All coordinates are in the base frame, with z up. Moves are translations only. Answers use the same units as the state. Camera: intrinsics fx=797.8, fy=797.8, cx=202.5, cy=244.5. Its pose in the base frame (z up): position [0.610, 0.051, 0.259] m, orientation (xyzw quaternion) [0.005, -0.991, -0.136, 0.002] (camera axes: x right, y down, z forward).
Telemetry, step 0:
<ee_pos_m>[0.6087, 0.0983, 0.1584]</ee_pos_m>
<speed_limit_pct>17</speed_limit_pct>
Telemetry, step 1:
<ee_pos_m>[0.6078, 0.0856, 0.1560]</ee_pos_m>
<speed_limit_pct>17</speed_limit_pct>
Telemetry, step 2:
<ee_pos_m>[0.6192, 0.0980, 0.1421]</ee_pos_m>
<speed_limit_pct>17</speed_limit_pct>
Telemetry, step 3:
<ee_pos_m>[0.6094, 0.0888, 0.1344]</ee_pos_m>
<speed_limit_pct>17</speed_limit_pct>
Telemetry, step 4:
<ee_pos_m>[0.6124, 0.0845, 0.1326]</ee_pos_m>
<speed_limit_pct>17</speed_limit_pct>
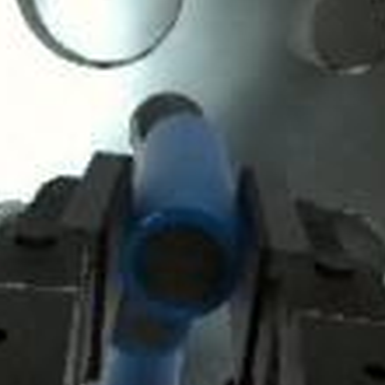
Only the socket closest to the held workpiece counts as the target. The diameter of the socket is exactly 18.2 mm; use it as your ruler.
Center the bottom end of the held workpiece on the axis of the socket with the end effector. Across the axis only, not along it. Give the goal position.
[0.6167, 0.0825, 0.1326]
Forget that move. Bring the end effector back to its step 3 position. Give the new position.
[0.6094, 0.0888, 0.1344]
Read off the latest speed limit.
17%
